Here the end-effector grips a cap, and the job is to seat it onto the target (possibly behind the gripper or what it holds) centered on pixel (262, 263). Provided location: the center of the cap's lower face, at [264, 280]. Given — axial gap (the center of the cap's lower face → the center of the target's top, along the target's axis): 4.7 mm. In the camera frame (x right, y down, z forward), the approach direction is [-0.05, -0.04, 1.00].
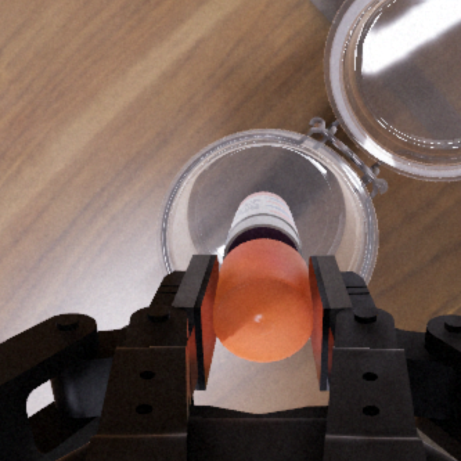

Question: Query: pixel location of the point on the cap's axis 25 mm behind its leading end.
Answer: [263, 323]

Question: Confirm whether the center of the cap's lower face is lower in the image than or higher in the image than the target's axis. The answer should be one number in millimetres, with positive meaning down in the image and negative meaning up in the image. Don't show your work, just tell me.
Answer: 3.9

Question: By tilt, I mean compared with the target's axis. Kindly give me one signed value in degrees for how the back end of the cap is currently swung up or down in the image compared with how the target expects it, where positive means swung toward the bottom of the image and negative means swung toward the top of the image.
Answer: +13°

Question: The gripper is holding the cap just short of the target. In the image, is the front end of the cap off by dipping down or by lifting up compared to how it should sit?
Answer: up

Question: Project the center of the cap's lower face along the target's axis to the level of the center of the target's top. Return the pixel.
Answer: [264, 276]

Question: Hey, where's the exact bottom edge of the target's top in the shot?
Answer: [263, 303]

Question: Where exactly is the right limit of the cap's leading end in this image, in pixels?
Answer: [309, 279]
